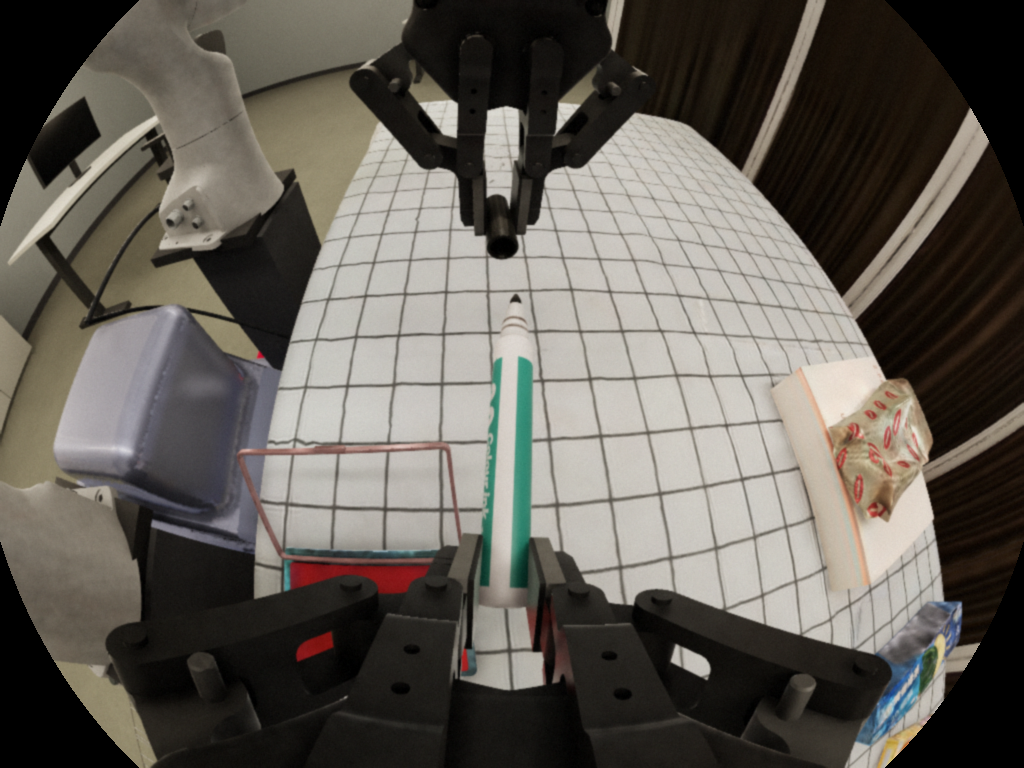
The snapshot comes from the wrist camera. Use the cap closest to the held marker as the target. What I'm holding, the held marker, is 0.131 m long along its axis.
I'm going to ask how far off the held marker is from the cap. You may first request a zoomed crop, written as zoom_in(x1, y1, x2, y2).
zoom_in(440, 200, 590, 350)
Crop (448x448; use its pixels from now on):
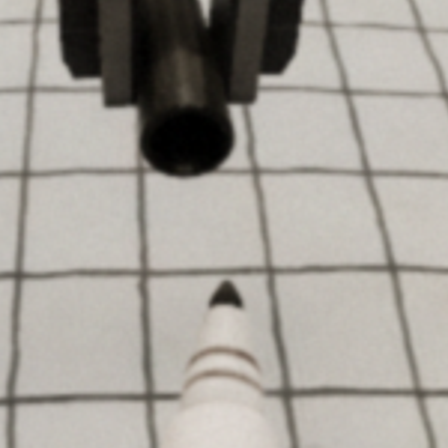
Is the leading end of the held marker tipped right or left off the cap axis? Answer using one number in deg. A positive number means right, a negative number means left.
8
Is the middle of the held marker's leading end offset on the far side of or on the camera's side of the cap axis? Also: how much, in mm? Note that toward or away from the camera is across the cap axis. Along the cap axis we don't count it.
8 mm to the far side
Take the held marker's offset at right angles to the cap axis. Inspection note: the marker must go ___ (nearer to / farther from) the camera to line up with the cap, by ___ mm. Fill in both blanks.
Nearer to, 8 mm
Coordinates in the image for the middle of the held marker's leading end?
(227, 282)
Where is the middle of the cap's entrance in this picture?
(188, 144)
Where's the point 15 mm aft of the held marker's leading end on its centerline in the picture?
(224, 353)
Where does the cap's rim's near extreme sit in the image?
(183, 114)
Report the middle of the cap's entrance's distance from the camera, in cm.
18.8 cm
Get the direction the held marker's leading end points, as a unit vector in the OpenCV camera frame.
[0.04, -0.86, 0.51]
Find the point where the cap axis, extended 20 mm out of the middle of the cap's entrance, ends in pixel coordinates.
(200, 223)
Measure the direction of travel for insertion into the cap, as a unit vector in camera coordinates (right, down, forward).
[-0.11, -0.86, 0.50]
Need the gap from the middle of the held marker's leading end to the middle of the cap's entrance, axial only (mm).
26
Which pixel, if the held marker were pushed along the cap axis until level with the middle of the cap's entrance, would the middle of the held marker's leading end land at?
(209, 176)
